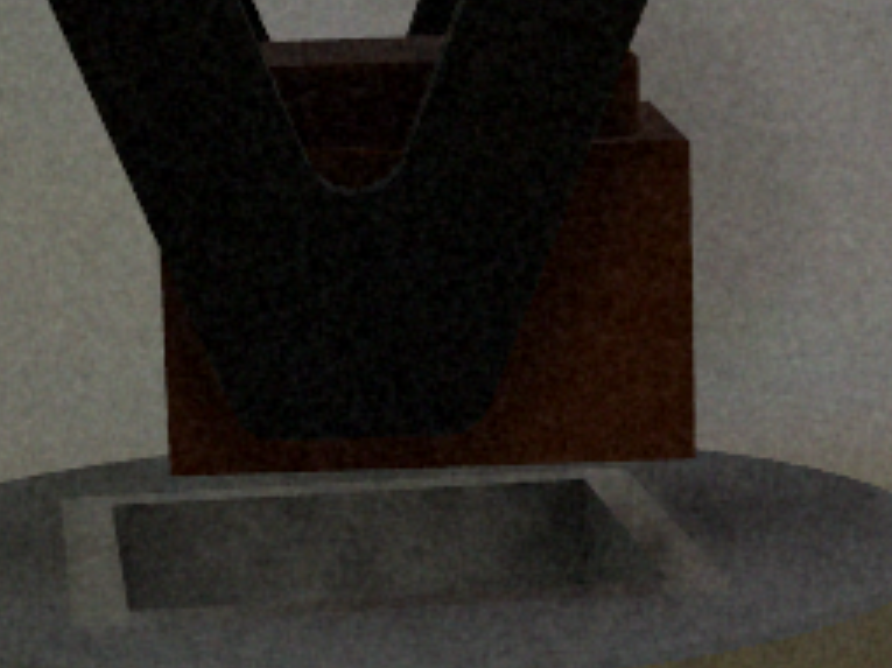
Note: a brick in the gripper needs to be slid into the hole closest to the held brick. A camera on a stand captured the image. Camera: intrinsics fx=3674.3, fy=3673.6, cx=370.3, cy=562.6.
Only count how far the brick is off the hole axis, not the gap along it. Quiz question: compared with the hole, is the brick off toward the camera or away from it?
Away from it
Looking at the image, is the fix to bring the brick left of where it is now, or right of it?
The fix is to bring it left.
